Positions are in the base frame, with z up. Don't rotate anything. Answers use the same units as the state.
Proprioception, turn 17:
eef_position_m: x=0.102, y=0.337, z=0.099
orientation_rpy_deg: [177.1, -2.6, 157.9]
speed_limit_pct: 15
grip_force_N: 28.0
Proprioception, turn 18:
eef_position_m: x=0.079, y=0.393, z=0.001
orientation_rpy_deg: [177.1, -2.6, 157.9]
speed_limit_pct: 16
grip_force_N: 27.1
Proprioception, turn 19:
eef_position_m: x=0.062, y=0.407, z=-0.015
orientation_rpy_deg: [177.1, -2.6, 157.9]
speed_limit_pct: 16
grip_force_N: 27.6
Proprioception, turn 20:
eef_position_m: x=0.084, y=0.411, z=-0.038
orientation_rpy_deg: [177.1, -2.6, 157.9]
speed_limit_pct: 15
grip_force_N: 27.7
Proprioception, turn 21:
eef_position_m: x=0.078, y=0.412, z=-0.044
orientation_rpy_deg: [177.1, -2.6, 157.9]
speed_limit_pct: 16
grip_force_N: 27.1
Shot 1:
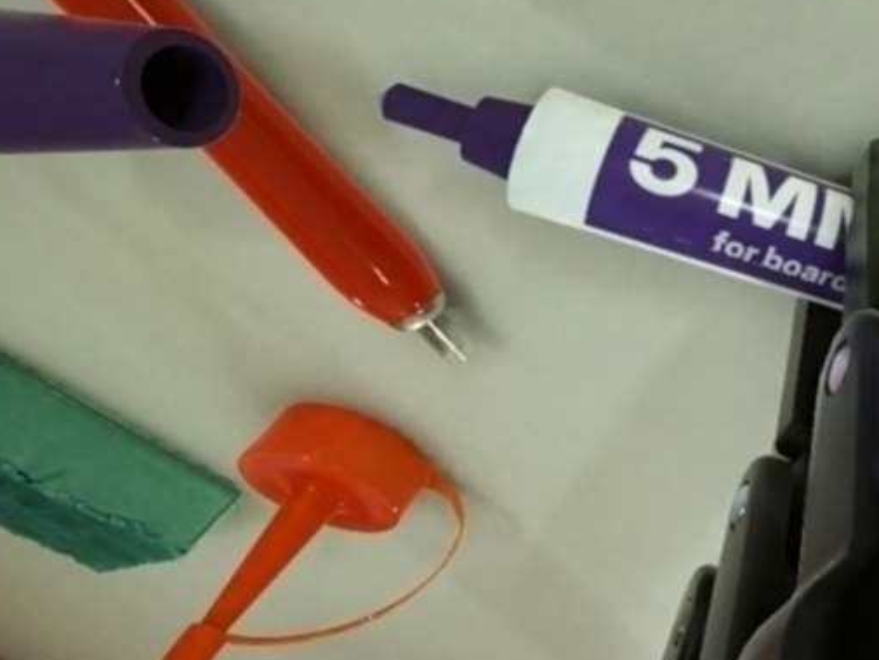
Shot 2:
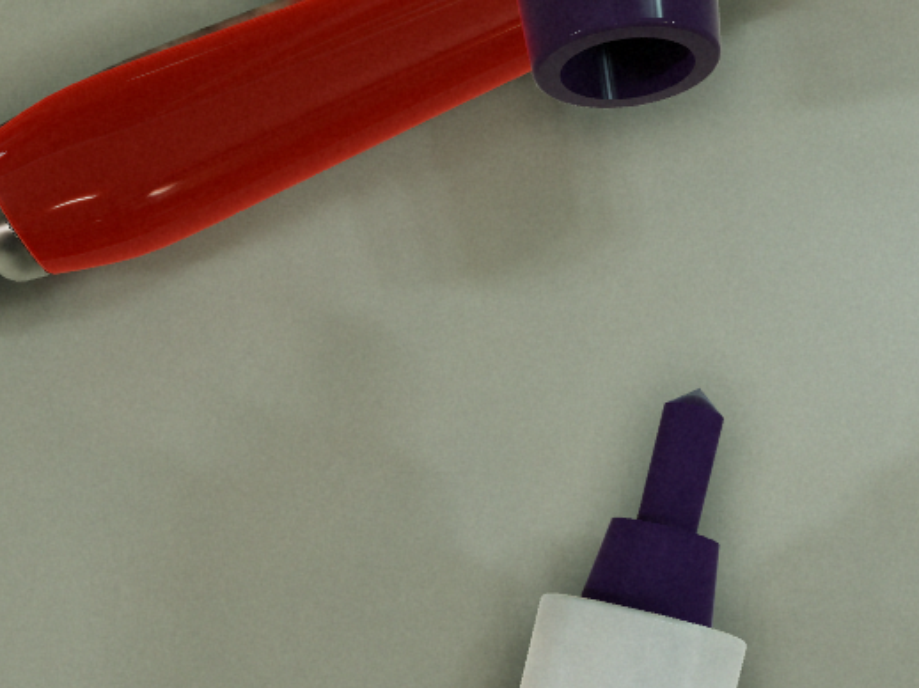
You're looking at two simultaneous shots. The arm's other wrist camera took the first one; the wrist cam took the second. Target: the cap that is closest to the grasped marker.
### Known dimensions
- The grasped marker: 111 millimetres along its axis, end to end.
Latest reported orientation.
[177.1, -2.6, 157.9]
